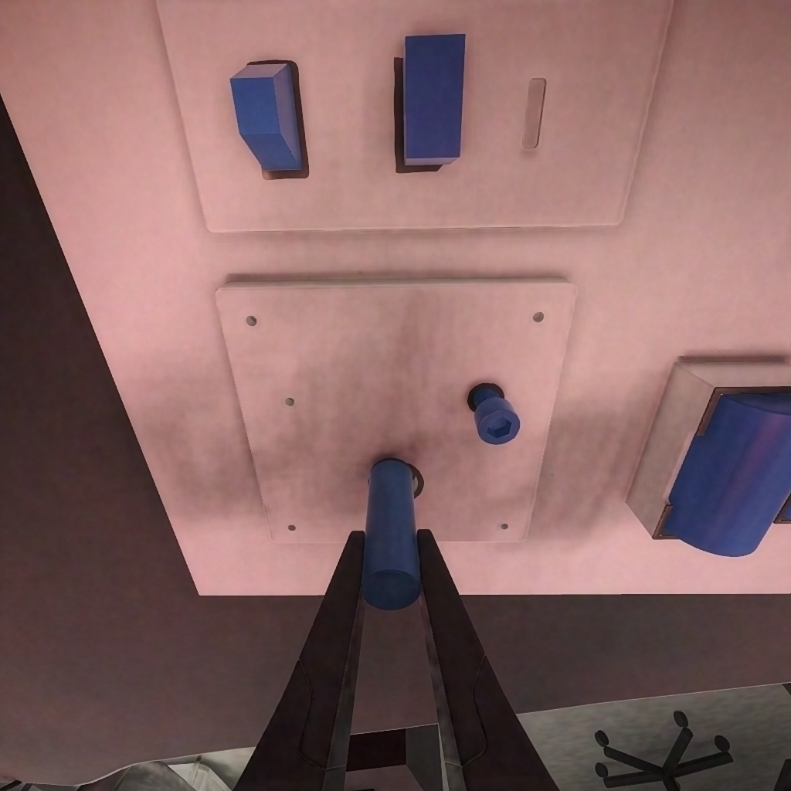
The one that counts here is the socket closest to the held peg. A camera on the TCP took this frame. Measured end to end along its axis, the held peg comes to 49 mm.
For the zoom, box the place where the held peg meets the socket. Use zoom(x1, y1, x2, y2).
zoom(210, 370, 470, 630)
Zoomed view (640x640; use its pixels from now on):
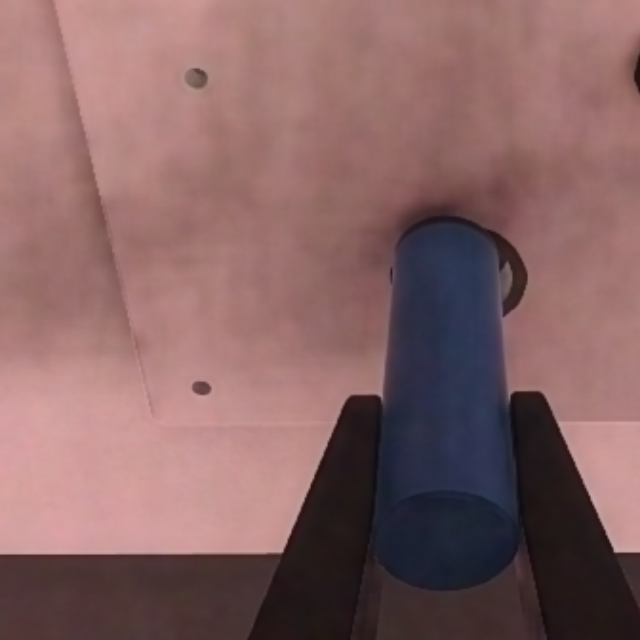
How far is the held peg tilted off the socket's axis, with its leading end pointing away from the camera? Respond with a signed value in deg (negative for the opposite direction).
1
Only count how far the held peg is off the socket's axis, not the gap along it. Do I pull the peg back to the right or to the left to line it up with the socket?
right
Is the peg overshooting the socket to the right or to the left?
left
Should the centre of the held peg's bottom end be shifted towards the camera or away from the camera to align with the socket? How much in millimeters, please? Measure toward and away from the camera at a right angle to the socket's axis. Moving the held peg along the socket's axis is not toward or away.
6.8 mm away
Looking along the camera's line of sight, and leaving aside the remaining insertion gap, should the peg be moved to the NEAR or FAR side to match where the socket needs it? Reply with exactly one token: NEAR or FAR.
FAR
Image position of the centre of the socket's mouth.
(459, 279)
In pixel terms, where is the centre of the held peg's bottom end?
(445, 256)
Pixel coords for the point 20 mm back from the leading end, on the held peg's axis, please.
(445, 348)
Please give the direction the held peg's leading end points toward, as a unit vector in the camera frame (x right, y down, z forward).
[-0.01, -0.44, 0.90]
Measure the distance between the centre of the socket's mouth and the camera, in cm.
15.3 cm
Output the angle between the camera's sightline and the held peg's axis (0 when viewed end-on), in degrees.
38
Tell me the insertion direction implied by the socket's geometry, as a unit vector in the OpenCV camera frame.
[0.01, -0.46, 0.89]
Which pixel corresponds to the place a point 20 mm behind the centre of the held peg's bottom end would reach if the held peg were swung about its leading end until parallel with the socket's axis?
(443, 351)
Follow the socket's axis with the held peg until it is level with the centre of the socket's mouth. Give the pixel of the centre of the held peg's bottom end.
(446, 245)
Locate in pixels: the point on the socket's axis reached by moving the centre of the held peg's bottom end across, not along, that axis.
(458, 290)
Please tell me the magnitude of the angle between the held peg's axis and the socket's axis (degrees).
2
